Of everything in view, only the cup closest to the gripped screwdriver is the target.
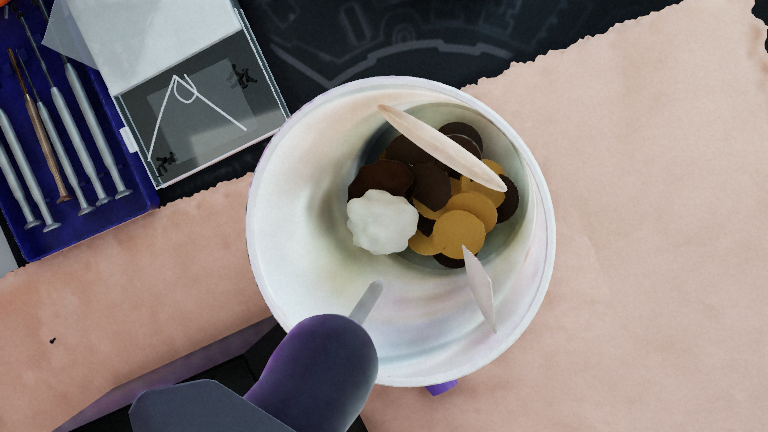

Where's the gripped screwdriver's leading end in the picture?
(381, 280)
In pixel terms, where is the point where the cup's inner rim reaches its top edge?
(393, 83)
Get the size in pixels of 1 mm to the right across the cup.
3.3
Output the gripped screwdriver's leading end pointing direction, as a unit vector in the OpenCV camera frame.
[0.18, -0.21, 0.96]
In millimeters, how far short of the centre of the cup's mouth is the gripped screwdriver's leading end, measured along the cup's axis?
12 mm
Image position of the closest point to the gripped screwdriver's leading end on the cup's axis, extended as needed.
(384, 246)
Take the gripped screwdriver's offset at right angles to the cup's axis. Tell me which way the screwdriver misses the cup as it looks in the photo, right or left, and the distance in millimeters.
Left, 1 millimeter
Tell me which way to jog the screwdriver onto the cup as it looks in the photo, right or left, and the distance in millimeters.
Right, 1 millimeter
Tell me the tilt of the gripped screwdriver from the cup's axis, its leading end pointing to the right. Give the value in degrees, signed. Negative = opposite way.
-2
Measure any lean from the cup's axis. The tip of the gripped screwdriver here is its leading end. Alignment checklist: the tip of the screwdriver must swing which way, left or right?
right
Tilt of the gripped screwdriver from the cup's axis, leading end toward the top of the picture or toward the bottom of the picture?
Up
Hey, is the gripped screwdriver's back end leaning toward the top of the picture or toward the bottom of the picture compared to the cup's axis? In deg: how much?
Down, 2 degrees
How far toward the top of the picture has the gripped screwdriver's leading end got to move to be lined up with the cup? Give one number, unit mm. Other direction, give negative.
10
